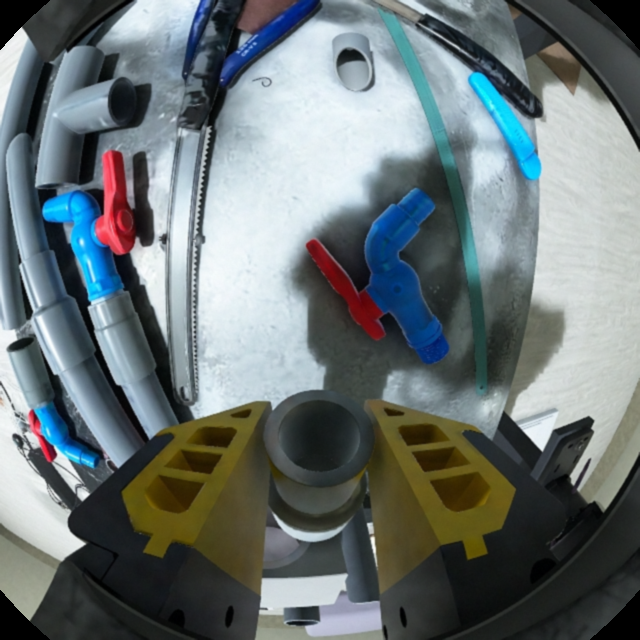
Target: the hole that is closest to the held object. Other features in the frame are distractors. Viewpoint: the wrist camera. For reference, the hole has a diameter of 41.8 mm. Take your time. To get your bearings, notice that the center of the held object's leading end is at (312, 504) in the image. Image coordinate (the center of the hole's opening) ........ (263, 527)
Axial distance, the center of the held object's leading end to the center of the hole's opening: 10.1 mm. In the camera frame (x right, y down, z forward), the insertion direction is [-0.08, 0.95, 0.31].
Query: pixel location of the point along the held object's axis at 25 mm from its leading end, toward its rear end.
(313, 492)
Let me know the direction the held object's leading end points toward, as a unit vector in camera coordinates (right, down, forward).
[-0.05, 0.76, 0.64]
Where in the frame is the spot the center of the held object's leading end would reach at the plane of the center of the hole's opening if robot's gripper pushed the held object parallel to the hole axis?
(311, 514)
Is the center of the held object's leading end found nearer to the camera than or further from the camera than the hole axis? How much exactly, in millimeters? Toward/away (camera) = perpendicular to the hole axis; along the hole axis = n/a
further, 9.3 mm
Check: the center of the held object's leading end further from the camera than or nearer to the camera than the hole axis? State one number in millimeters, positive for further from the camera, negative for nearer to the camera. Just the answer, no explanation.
+9.3
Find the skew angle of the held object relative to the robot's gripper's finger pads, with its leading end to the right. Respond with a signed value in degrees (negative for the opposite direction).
-3
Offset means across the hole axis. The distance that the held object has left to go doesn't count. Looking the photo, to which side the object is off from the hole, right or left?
Right
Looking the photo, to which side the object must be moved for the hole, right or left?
Left
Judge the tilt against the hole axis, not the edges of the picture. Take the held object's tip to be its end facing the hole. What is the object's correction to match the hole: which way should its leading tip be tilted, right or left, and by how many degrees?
Left, 3 degrees
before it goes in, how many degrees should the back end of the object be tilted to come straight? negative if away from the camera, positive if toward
-22°
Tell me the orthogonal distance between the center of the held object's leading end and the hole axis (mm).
26.7 mm
